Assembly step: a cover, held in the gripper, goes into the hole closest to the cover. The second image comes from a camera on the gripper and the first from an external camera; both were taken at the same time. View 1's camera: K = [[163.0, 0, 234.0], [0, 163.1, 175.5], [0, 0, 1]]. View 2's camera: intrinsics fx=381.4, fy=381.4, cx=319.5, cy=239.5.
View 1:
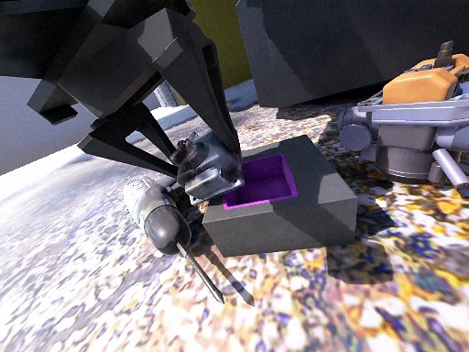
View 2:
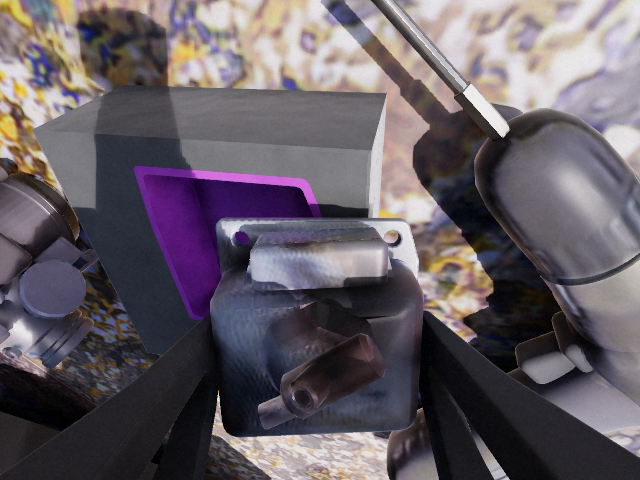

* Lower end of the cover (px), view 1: (216, 167)
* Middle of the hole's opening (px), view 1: (255, 177)
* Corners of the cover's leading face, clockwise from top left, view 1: (195, 155), (238, 130), (247, 185), (190, 208)
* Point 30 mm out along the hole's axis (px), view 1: (246, 150)
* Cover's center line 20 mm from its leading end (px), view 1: (201, 155)
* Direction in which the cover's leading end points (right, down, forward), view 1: [0.54, 0.47, 0.70]
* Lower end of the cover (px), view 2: (320, 323)
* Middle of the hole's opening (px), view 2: (243, 264)
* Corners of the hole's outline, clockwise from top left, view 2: (138, 173), (321, 188), (327, 336), (190, 314)
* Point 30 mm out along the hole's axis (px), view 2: (206, 328)
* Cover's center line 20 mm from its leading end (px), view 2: (321, 361)
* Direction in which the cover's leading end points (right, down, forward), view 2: [-0.01, -0.28, 0.96]
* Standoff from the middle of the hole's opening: 20.2 mm
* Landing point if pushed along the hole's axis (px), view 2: (333, 278)
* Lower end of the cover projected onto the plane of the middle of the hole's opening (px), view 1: (223, 183)
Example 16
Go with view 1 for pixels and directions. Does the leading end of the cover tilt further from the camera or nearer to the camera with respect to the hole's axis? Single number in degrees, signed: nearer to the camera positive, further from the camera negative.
-17.9
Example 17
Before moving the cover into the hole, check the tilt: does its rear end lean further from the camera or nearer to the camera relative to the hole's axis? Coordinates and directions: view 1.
Nearer
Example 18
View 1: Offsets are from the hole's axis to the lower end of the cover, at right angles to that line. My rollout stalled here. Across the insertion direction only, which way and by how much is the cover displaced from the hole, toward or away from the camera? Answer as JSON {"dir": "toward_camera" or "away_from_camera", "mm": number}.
{"dir": "away_from_camera", "mm": 10.4}
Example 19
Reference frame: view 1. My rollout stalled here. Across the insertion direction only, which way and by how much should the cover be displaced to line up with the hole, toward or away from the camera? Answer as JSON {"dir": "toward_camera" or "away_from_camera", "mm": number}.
{"dir": "toward_camera", "mm": 10.4}
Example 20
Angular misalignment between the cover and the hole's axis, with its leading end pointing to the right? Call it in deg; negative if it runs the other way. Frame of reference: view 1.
18.7
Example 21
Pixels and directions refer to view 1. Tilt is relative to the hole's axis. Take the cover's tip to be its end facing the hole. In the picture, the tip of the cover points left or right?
right
